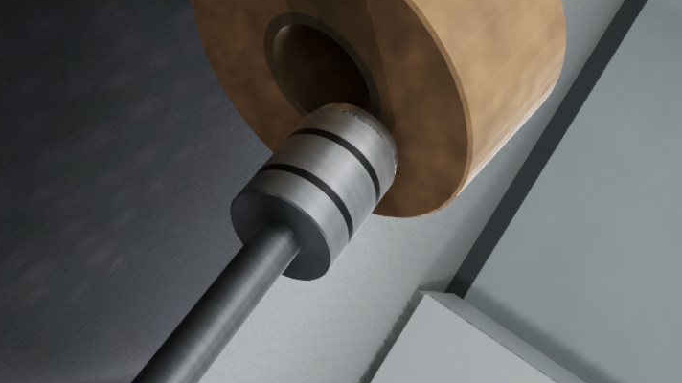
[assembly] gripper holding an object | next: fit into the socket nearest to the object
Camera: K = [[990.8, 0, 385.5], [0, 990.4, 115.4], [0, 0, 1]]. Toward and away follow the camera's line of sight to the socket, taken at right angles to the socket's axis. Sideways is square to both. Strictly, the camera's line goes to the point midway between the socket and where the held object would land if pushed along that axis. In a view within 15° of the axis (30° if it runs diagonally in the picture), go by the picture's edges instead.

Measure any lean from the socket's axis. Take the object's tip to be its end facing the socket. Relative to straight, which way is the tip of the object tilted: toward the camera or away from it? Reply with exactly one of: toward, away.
away
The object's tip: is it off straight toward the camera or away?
Away, by 8°.
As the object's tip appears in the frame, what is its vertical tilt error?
Tip tilted up
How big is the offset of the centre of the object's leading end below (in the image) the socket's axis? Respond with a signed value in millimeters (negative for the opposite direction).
11.7
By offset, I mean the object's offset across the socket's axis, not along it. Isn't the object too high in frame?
No
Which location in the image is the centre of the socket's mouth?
[320, 78]
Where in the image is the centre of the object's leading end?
[355, 141]
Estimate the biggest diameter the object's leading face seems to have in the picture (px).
101 px
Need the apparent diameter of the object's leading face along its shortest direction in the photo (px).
65 px
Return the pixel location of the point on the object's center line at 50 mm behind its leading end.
[176, 368]
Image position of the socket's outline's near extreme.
[347, 52]
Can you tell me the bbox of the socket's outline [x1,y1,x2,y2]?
[273, 24, 370, 129]
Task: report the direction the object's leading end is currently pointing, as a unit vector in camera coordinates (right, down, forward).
[0.45, -0.58, 0.68]
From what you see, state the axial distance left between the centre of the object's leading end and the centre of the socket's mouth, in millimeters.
2.6 mm
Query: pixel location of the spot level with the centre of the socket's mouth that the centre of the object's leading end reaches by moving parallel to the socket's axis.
[365, 132]
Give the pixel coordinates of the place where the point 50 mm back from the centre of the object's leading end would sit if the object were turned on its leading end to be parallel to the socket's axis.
[130, 349]
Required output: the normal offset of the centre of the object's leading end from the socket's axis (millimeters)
11.8 mm
